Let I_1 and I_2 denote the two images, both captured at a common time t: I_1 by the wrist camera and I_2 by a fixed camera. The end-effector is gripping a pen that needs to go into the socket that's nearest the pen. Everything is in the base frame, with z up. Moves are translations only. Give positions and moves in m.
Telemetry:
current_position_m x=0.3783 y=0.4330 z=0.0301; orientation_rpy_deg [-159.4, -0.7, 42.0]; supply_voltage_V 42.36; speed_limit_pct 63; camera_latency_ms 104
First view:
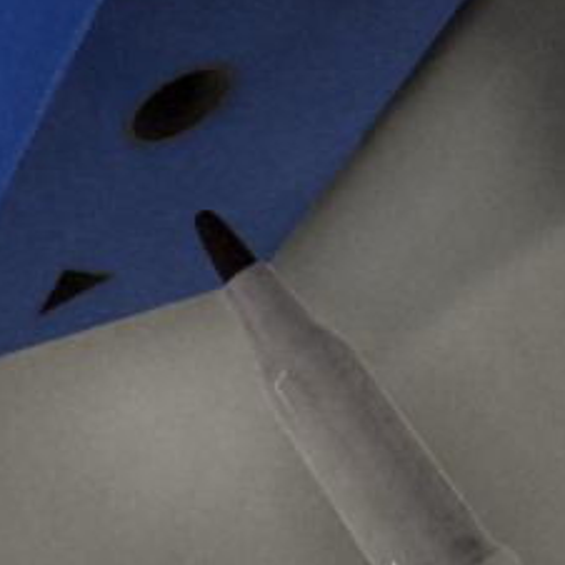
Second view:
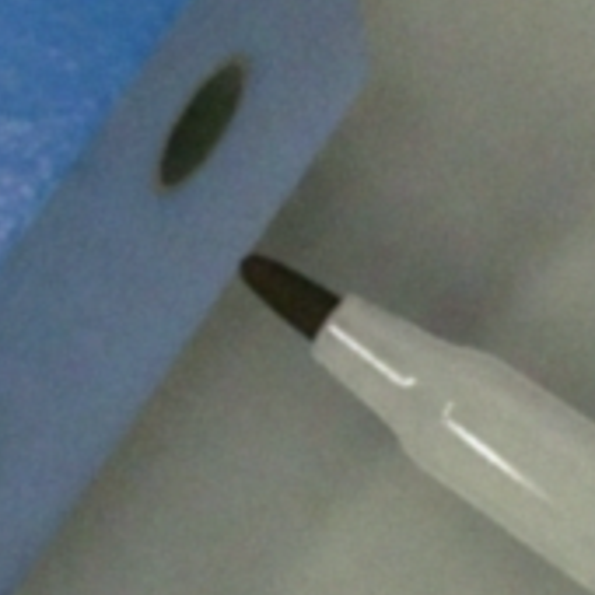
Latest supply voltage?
42.36 V
